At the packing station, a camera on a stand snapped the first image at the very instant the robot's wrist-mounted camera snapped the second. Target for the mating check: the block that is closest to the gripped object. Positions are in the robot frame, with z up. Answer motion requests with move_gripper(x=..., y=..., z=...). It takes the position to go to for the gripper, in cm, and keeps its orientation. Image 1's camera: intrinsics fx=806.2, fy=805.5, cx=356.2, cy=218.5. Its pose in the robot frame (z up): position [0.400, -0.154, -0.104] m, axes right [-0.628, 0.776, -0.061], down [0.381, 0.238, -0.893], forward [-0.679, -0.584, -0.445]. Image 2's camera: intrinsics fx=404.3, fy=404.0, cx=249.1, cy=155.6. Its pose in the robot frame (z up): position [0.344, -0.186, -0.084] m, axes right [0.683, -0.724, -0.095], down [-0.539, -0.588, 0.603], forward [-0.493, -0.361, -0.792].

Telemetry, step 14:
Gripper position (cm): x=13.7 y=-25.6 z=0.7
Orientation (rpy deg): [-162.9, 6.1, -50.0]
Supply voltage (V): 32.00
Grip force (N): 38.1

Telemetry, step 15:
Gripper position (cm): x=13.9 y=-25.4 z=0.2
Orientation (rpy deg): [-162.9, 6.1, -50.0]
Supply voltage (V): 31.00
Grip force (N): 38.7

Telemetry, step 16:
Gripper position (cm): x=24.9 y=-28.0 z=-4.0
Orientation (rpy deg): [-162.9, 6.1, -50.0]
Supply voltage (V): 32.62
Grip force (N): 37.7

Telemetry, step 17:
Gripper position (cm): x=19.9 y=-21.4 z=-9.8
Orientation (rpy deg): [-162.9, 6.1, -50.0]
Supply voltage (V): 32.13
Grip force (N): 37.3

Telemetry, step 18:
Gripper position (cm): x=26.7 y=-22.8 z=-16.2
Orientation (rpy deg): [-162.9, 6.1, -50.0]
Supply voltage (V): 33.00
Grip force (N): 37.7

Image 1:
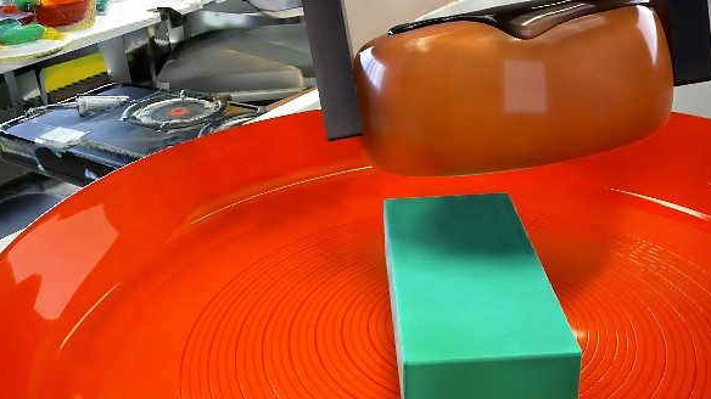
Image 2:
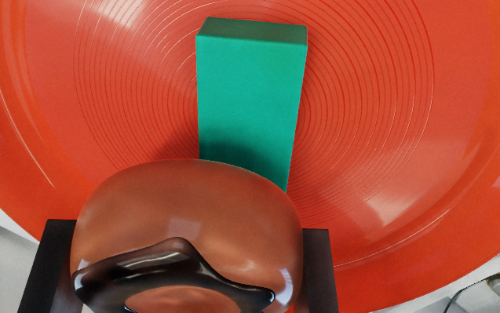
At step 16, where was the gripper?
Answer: x=24.9 y=-28.0 z=-4.0
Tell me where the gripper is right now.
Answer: x=26.7 y=-22.8 z=-16.2
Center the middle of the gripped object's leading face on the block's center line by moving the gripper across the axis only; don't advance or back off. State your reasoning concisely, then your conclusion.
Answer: Now at x=26.7 y=-22.8 z=-16.2
Move by x=2.1 y=0.2 z=0.0
x: 26.7 + 2.1 = 28.8
y: -22.8 + 0.2 = -22.6
z: -16.2 + 0.0 = -16.2
So: move_gripper(x=28.8, y=-22.6, z=-16.2)
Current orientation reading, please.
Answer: [-162.9, 6.1, -50.0]
